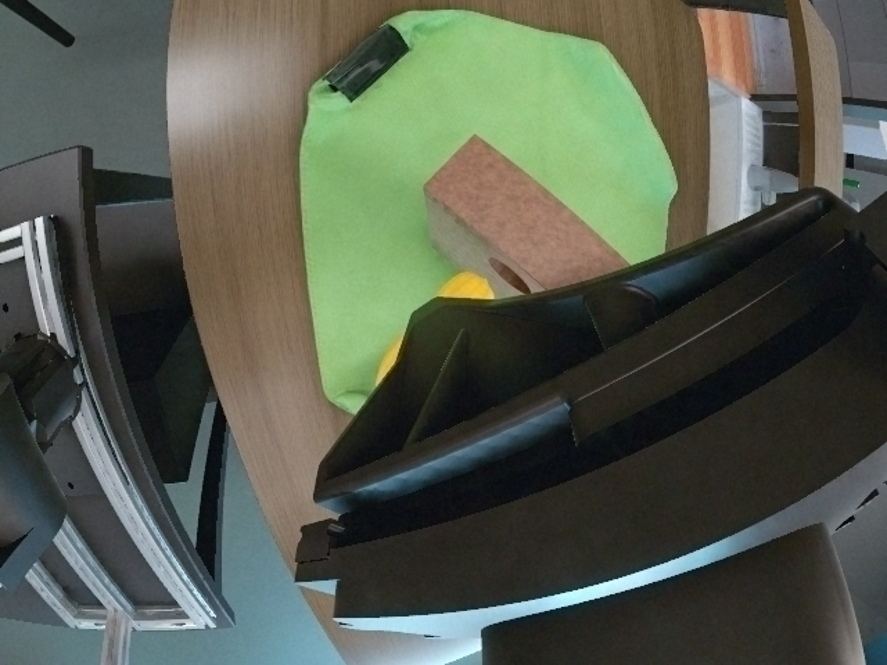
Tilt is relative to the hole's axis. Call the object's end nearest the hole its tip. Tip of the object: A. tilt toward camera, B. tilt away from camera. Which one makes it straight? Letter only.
B
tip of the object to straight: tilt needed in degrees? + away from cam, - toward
+4°
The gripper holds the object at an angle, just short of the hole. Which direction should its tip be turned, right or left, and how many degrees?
Left, 3 degrees
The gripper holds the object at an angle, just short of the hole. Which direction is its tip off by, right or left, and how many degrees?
Right, 3 degrees
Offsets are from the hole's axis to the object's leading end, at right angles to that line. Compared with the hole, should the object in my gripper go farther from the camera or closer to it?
It should go farther from the camera.
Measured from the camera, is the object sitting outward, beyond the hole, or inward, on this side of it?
Inward
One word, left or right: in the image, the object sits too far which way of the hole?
left
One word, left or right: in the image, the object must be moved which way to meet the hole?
right
